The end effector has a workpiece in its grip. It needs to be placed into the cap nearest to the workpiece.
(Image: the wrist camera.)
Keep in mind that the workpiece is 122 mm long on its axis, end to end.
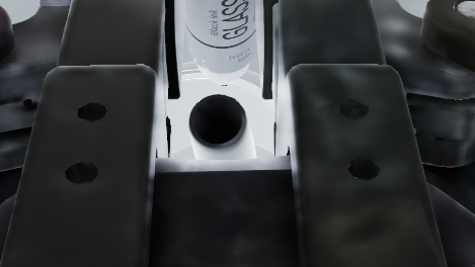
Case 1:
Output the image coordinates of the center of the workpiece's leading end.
(224, 83)
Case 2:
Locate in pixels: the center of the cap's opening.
(217, 120)
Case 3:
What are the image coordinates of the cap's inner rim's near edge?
(222, 143)
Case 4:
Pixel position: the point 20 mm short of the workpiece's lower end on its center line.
(223, 48)
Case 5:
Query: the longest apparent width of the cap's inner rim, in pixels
49
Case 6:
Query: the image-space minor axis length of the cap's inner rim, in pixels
46
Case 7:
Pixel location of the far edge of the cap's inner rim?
(212, 98)
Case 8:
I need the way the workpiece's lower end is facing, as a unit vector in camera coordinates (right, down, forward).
[-0.03, 0.40, 0.92]
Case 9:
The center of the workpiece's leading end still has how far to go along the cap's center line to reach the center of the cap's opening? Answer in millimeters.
27.6 mm
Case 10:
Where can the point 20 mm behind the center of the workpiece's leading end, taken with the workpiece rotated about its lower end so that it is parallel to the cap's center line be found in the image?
(216, 49)
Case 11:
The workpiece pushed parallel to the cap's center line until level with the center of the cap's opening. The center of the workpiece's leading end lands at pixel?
(232, 121)
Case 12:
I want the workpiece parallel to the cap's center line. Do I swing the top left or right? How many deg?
4° left
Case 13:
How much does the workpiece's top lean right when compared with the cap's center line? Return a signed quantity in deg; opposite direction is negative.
4
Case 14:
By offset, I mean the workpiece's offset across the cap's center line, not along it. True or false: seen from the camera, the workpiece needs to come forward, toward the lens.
False
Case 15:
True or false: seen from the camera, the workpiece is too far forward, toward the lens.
True
